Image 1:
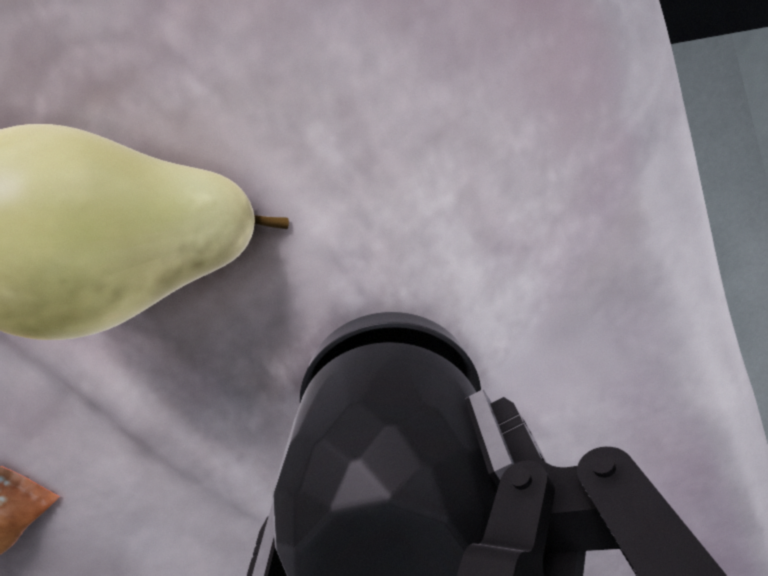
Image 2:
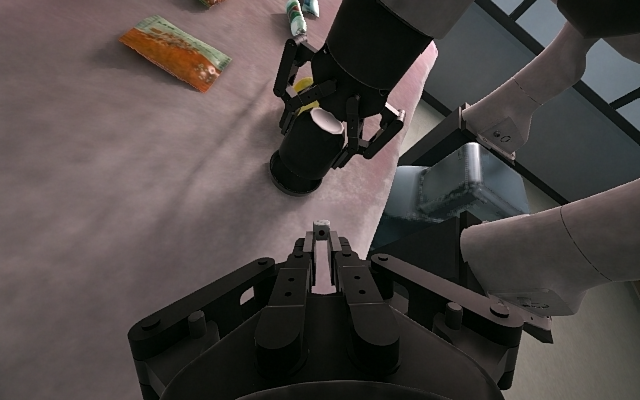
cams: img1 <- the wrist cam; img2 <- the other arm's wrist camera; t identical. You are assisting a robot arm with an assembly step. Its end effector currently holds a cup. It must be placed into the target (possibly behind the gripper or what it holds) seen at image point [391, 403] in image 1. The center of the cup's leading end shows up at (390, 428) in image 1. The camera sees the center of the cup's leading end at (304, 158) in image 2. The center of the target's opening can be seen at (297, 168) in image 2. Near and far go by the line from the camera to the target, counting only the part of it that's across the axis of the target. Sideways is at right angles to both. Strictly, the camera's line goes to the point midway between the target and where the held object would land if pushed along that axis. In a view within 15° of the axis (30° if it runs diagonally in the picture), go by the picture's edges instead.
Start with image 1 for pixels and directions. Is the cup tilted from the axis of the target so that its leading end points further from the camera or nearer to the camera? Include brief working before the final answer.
If it were straight, the cup would be seen about 41° from end-on
It's seen about 33° from end-on
Its back end leans 41 - 33 = 8° nearer to the camera, so its leading end points further from the camera
Answer: Further
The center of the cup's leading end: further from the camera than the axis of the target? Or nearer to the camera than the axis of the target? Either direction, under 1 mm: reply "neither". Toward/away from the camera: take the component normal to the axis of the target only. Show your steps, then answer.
Image 1: leading end at (390, 428), target at (391, 403)
Image 2: leading end at (304, 158), target at (297, 168)
Let g be the gap along the axis, d the offset away from image 1's camera, and s the offset to the right in image 1
s ≈ -1.2 mm
In image 1 it looks 9.8 mm out along the axis: 0.62 g + 0.79 d = 9.8
In image 2 it looks 17.5 mm out along the axis: 0.63 g - 0.66 d - 0.4 s = 17.5
Solving: g = 22.0 mm, d = -4.8 mm
Answer: Nearer
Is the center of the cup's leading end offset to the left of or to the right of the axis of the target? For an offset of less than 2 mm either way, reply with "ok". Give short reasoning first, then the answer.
Leading end at (390, 428), target at (391, 403)
Gap along the axis ≈ 21.9 mm
Pushed straight in, it lands at (387, 395)
Its miss has a component of 2.7 px to the left
Scale that way ≈ 2.21 px/mm
Offset = 2.7 / 2.21 = 1.2 mm
Answer: ok
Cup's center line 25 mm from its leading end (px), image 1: (389, 469)
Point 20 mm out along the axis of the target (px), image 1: (393, 434)
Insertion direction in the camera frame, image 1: [-0.04, -0.40, 0.92]
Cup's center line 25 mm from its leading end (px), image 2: (312, 146)
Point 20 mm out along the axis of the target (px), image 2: (301, 161)
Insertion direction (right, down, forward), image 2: [-0.40, 0.43, 0.81]
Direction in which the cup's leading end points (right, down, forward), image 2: [-0.46, 0.54, 0.71]
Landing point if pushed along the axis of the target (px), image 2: (299, 167)
